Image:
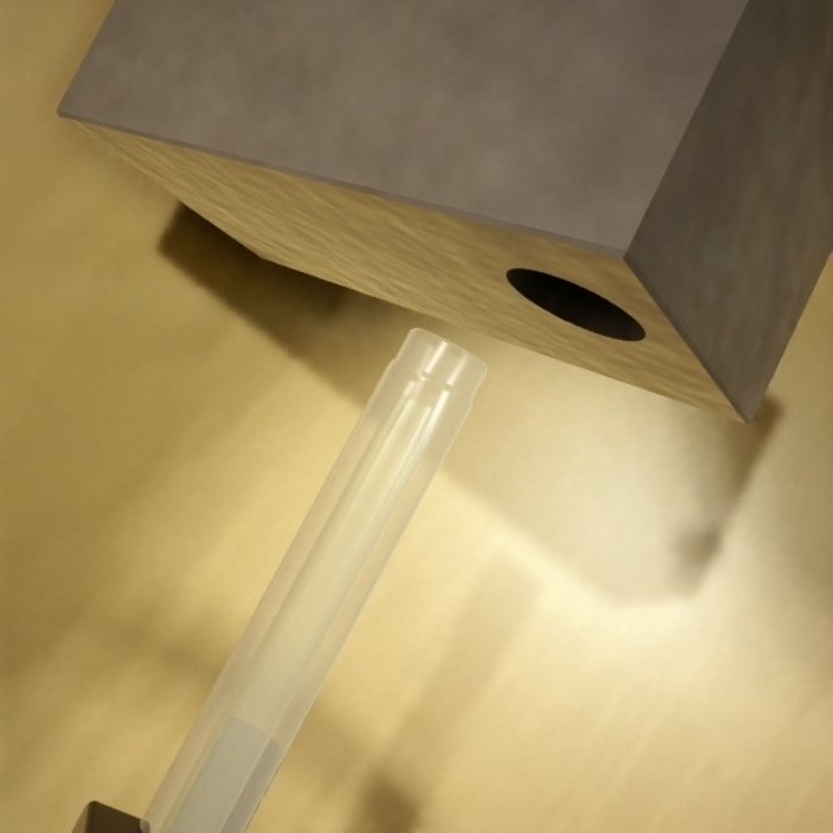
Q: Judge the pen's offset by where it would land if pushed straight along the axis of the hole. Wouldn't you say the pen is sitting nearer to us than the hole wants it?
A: No
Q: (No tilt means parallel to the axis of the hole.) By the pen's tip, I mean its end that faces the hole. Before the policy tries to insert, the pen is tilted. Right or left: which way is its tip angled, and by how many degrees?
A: Right, 2 degrees
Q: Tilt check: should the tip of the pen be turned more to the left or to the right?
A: left
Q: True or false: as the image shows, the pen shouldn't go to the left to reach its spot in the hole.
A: True
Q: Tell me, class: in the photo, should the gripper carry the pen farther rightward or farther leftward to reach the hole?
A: It should carry it farther rightward.
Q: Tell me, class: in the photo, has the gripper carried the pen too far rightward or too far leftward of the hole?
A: It has carried it too far leftward.
